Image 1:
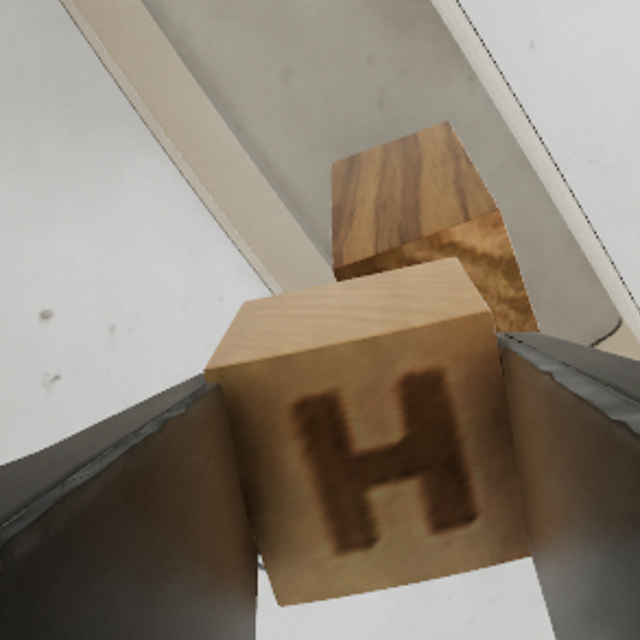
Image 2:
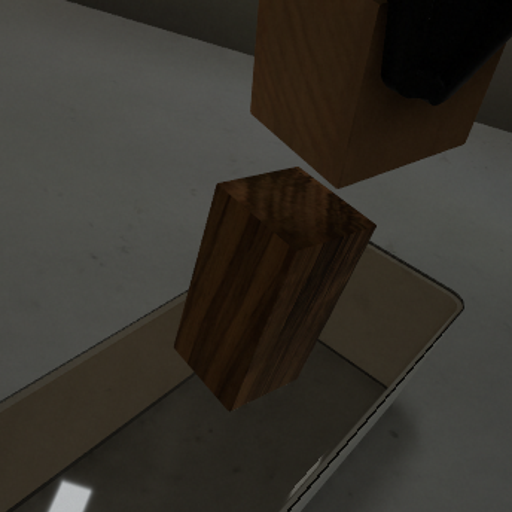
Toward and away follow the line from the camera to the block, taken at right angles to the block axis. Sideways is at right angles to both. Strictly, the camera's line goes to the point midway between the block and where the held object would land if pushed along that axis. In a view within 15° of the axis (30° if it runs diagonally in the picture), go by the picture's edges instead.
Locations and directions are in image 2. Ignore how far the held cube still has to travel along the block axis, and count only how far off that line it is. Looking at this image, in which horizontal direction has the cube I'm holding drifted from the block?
To the right.
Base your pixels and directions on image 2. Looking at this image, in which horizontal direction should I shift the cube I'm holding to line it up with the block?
To the left.
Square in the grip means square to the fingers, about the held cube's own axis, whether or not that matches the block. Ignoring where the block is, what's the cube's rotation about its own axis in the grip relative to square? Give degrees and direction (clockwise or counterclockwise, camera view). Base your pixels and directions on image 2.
6° counterclockwise
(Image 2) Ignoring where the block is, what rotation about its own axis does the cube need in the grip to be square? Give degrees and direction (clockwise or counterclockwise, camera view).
6° clockwise
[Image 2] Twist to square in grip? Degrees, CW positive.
+6°
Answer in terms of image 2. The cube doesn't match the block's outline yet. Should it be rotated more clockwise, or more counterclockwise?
It should be rotated more counterclockwise.
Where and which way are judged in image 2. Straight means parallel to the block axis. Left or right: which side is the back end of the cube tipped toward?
Left
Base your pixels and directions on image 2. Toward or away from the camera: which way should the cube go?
Away from the camera
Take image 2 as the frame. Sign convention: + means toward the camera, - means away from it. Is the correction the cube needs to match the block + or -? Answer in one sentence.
The correction is -.
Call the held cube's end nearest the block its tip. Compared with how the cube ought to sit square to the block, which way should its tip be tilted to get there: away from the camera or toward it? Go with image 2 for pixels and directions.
Toward it
